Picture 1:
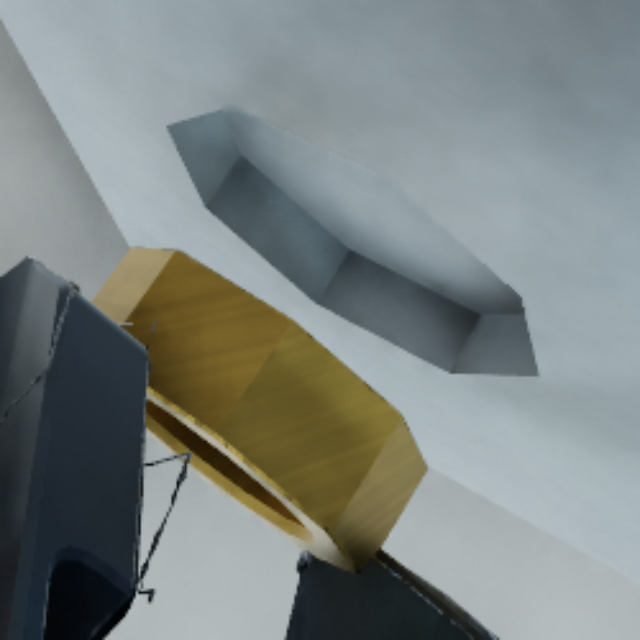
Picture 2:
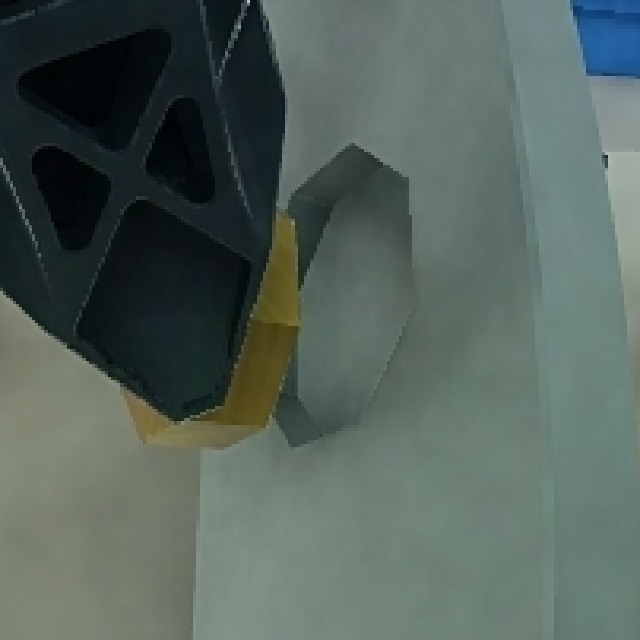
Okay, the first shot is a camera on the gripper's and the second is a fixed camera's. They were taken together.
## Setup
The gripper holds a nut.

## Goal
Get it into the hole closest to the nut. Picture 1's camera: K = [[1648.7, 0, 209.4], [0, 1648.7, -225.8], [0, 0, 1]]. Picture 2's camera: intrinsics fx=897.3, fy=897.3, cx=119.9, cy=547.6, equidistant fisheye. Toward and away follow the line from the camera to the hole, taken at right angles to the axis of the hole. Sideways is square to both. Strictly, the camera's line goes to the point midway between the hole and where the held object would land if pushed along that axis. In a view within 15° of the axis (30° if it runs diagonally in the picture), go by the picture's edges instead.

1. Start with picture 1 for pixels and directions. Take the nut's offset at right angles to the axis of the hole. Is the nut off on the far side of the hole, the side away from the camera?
Yes
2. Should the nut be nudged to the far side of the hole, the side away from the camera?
No
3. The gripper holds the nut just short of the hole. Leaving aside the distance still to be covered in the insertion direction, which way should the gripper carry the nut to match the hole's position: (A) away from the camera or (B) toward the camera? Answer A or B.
B
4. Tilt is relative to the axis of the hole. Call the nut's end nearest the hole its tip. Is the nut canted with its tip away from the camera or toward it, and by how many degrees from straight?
Tip toward the camera, 5°
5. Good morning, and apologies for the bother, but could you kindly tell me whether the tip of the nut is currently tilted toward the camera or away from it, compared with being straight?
Toward
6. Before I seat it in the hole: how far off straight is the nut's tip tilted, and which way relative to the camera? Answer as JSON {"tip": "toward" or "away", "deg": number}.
{"tip": "toward", "deg": 5}
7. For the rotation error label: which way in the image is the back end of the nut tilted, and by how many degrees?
Left, 2°
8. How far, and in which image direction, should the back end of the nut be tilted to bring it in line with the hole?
2° to the right
